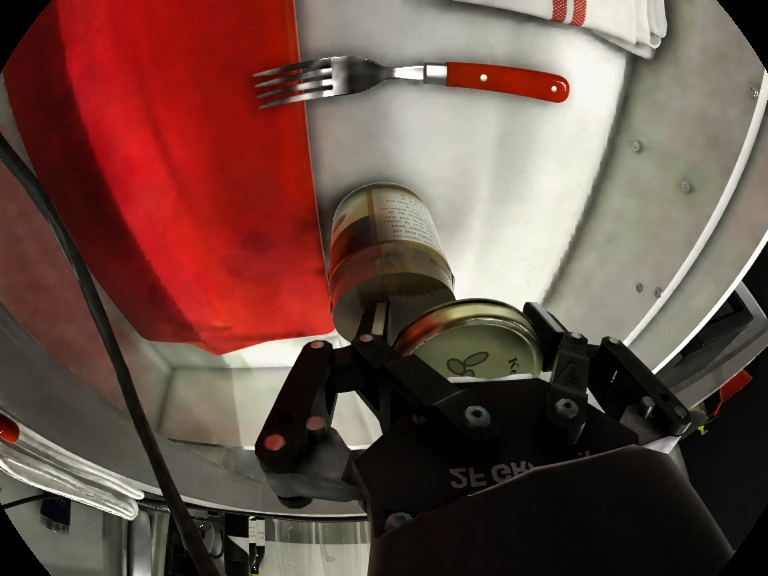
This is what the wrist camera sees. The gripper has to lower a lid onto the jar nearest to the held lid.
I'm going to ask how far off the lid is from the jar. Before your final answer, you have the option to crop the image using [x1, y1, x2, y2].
[280, 170, 610, 500]
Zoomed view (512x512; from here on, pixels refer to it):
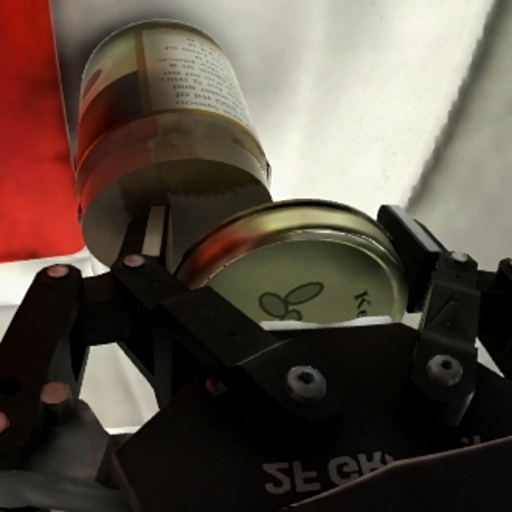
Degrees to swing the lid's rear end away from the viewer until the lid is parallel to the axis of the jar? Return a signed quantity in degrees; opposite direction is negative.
19
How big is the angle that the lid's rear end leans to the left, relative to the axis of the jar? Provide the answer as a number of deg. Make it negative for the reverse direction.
3
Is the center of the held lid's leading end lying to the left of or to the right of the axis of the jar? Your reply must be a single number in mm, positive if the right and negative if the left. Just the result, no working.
29.3
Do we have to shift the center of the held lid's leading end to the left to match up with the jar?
yes
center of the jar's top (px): (179, 229)
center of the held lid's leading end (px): (286, 301)
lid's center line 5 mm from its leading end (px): (289, 312)
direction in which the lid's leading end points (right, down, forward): [0.04, -0.49, 0.87]
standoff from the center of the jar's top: 33.6 mm
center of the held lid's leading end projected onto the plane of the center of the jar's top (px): (263, 218)
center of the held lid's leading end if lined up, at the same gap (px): (192, 315)
